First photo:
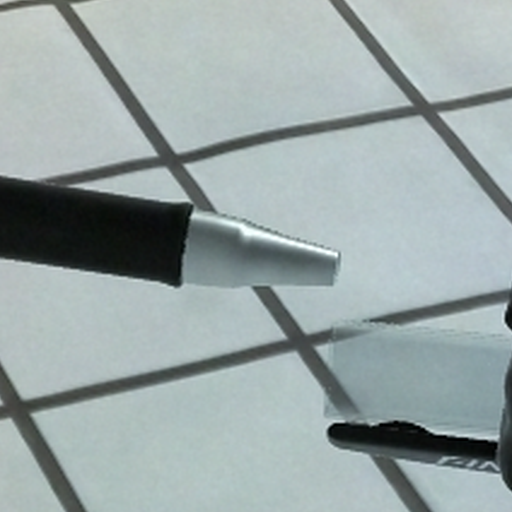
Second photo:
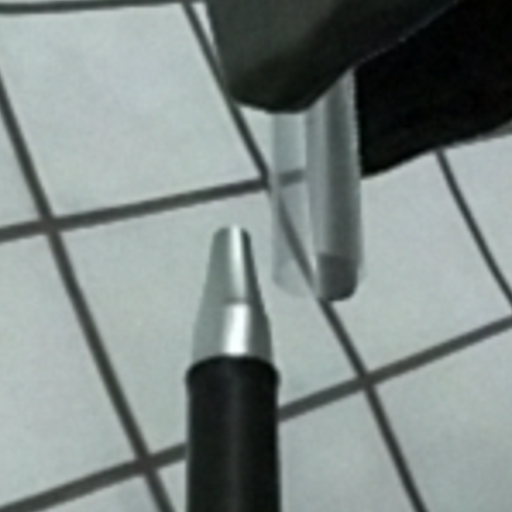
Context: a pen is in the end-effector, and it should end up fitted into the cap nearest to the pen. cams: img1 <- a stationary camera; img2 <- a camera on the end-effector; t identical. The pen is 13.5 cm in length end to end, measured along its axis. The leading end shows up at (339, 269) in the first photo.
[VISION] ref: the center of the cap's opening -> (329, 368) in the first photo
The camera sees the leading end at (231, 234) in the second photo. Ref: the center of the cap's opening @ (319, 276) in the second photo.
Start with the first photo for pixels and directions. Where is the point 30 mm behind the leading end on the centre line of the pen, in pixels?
(42, 223)
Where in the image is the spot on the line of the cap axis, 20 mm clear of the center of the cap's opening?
(125, 349)
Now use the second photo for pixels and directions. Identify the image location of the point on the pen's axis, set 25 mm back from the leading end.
(233, 475)
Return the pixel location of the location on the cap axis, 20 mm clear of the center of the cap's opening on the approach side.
(327, 459)
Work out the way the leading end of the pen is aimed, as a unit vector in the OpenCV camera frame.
[-0.02, -0.78, 0.62]
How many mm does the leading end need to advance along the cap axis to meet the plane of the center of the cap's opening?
0.4 mm
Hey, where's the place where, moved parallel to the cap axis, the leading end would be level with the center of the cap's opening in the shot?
(231, 230)
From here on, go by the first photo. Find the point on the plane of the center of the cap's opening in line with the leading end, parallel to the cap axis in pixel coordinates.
(343, 269)
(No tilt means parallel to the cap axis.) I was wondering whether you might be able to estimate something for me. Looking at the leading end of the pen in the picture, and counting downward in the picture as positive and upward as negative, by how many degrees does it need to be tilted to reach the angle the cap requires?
-3°
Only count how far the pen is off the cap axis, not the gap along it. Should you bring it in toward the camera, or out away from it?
In toward the camera
